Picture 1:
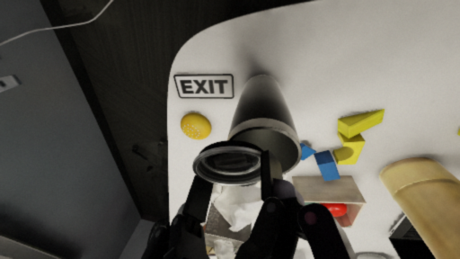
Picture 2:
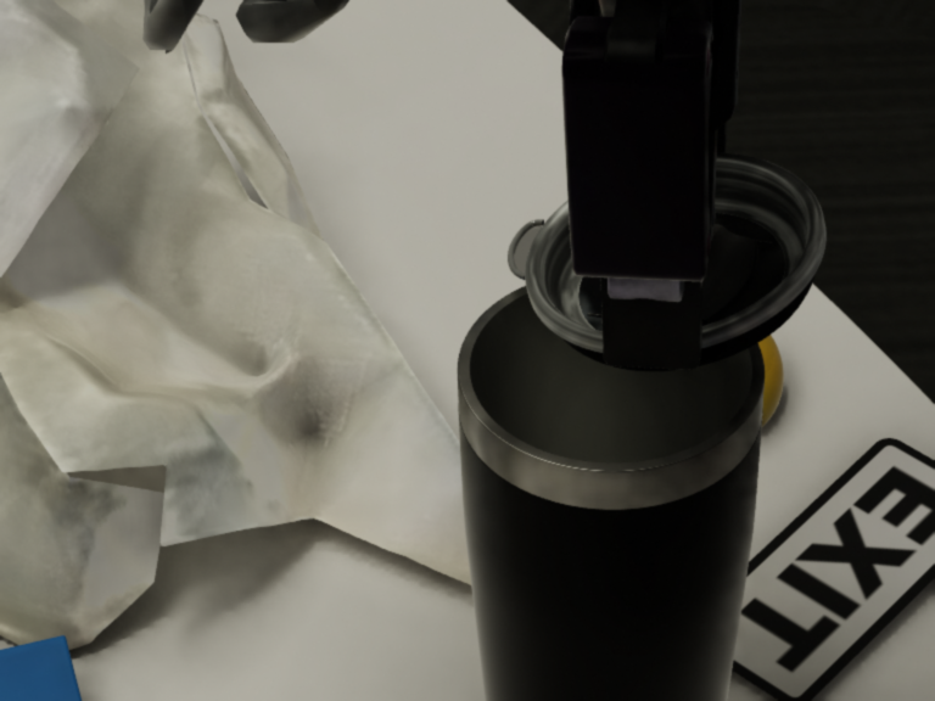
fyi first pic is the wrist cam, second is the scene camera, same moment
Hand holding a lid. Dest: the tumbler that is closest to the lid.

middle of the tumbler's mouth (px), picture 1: (261, 155)
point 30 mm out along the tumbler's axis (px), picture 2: (612, 265)
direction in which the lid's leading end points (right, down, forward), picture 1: [0.01, -0.76, 0.65]
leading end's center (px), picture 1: (232, 159)
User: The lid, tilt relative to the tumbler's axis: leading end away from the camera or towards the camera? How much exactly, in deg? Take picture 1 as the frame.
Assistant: towards, 10°
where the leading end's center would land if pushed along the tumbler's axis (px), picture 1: (233, 154)
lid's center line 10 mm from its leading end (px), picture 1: (232, 169)
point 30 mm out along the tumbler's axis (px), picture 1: (262, 184)
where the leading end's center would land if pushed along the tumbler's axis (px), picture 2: (681, 306)
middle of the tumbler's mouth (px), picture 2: (610, 366)
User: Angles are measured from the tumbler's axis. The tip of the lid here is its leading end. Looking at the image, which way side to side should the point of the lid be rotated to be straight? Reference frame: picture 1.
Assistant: Right
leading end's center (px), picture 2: (682, 283)
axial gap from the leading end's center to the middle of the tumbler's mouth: 7.2 mm
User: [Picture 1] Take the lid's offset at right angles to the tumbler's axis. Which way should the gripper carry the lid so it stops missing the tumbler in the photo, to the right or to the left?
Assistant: It should carry it to the right.
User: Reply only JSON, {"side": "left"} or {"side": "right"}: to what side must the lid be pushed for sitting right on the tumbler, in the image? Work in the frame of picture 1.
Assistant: {"side": "right"}
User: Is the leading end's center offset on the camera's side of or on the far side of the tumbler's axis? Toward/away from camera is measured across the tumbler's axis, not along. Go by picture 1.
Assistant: far side
